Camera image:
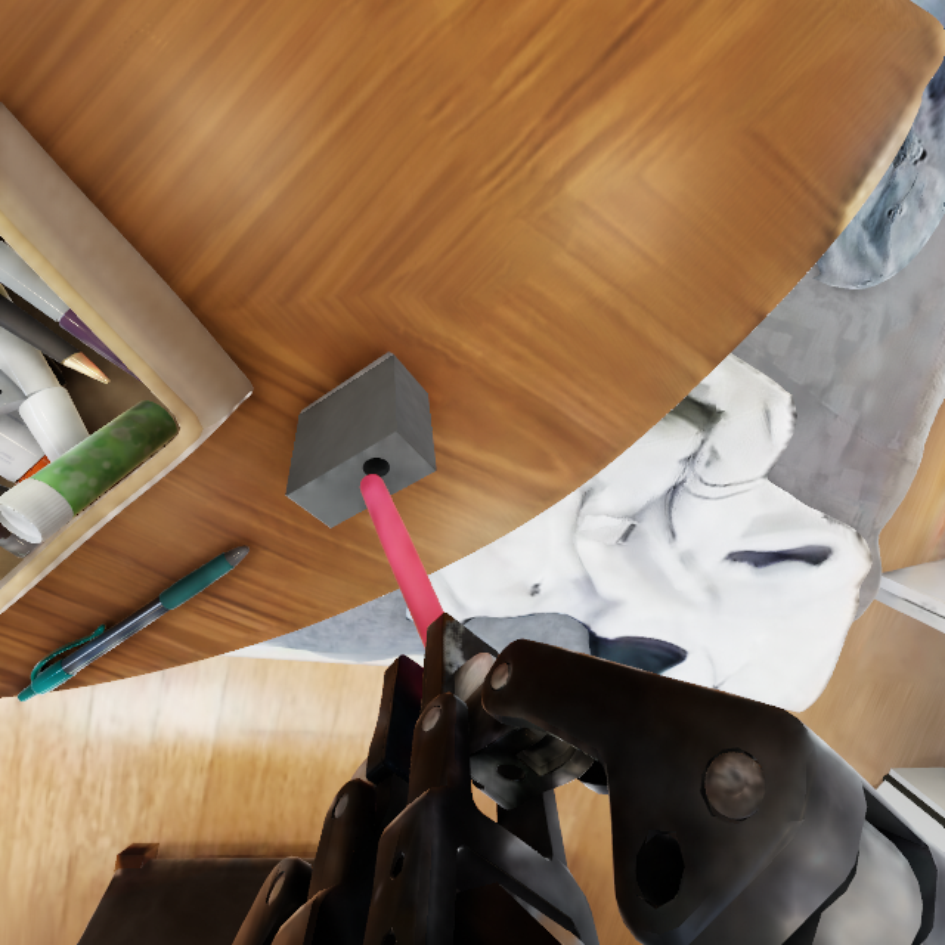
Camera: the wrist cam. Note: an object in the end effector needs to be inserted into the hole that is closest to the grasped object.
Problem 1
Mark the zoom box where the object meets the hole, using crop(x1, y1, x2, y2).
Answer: crop(280, 440, 430, 590)
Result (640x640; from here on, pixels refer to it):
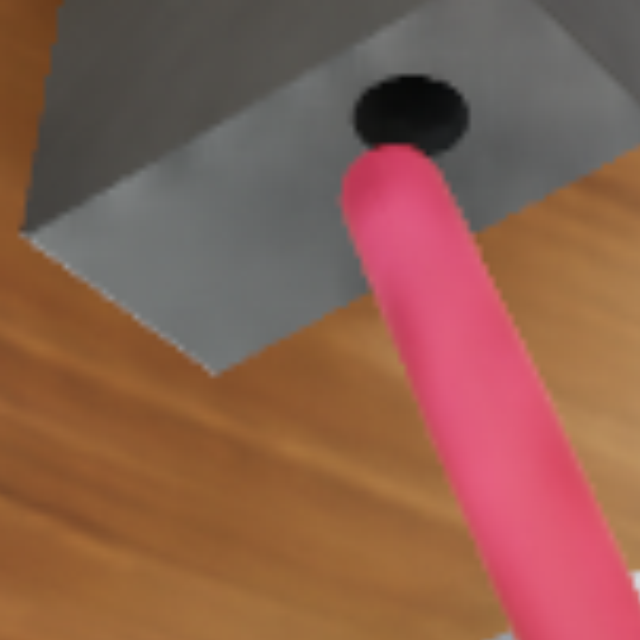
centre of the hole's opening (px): [411, 117]
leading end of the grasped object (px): [382, 171]
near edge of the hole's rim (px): [411, 74]
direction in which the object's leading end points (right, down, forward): [-0.41, -0.64, 0.65]
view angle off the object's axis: 45°
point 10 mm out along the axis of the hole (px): [410, 195]
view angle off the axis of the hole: 43°
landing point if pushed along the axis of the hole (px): [383, 101]
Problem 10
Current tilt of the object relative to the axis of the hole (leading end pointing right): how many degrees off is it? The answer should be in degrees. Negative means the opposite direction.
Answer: -17
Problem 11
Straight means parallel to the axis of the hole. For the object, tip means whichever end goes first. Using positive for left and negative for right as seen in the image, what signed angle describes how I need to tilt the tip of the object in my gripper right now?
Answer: -17°
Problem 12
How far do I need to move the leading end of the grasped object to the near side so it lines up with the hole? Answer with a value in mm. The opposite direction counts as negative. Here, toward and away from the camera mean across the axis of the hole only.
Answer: -2
